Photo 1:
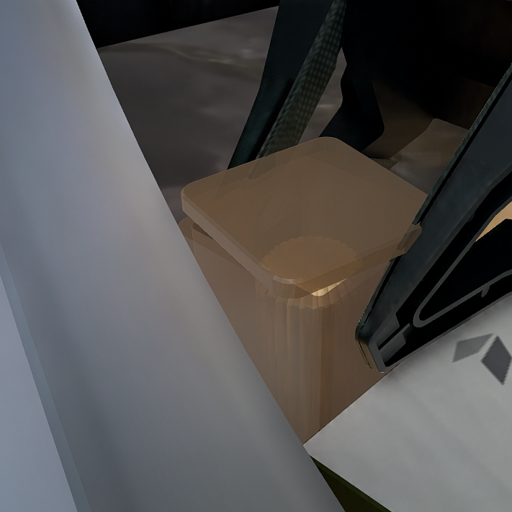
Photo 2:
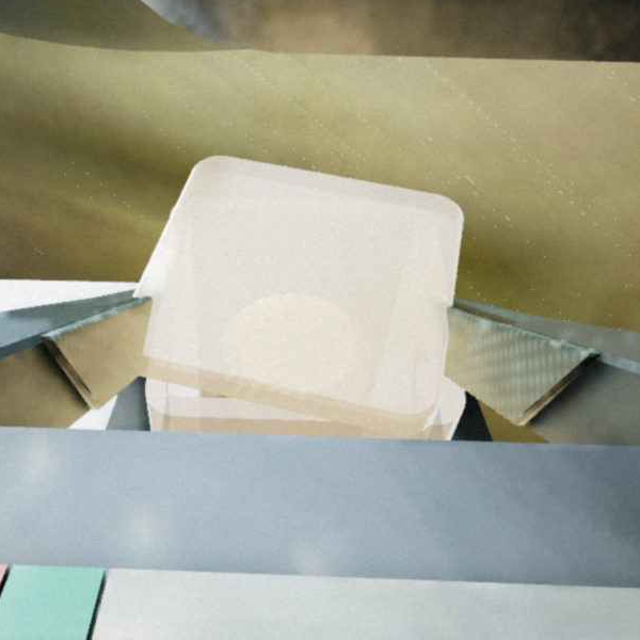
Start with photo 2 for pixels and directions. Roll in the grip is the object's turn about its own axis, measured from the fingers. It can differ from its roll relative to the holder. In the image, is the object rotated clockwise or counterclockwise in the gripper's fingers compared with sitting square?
clockwise

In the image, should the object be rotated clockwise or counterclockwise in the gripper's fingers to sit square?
counterclockwise

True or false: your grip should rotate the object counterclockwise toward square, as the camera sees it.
True

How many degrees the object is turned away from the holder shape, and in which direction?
13° clockwise

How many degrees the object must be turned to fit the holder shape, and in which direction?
13° counterclockwise

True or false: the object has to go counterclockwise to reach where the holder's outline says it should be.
True.

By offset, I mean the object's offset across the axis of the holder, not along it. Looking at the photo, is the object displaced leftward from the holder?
Yes

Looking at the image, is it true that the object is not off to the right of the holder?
Yes

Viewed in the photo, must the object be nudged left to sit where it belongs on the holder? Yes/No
No
